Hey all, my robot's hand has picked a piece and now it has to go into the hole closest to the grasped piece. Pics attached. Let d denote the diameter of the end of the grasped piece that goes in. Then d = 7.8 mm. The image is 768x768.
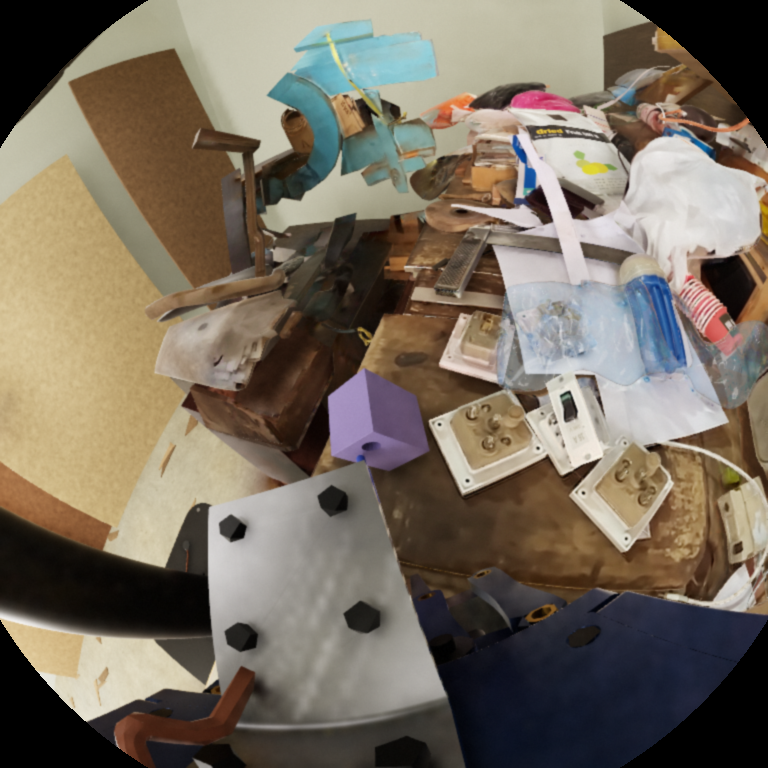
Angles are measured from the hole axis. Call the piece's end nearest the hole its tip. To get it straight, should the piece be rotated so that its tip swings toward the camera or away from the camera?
Toward the camera
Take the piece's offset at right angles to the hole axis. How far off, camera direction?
10.0 mm too far from the camera.
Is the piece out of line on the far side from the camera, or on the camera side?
On the far side from the camera, 10.0 mm.
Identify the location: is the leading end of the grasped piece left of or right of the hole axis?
Left
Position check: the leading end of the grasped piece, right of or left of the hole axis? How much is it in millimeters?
Left, 8.1 mm
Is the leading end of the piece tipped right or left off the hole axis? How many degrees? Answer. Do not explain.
Left, 7.4 deg
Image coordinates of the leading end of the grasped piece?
(360, 456)
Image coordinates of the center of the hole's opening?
(371, 446)
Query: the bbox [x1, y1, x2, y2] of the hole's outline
[361, 441, 381, 450]
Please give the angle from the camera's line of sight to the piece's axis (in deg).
53.6 deg
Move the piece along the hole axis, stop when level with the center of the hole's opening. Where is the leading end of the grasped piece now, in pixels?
(359, 454)
